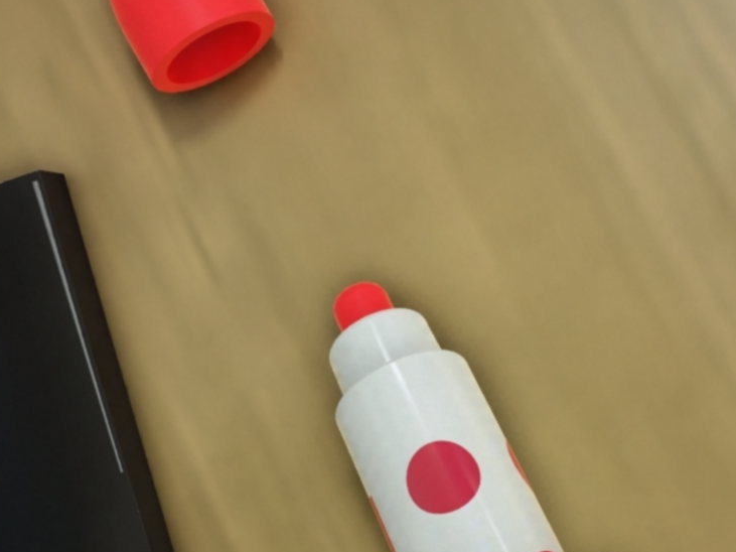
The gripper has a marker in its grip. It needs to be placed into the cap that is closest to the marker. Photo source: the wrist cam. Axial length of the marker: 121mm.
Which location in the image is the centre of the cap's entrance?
(214, 53)
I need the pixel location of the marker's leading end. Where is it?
(355, 293)
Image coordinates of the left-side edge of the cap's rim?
(167, 79)
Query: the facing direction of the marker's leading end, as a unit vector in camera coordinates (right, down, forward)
[-0.40, -0.78, 0.47]
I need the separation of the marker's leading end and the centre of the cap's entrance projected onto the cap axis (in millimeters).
36
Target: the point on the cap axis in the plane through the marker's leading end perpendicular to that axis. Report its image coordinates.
(355, 294)
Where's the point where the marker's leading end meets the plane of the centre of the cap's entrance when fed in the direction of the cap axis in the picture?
(214, 52)
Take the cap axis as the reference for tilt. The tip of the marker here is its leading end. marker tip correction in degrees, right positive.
-4
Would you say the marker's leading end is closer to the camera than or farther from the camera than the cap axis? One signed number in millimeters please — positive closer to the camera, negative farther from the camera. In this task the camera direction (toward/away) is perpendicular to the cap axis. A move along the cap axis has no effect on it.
0
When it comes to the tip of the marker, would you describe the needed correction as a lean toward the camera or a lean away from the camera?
Toward
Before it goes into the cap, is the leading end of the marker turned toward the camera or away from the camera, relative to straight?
away
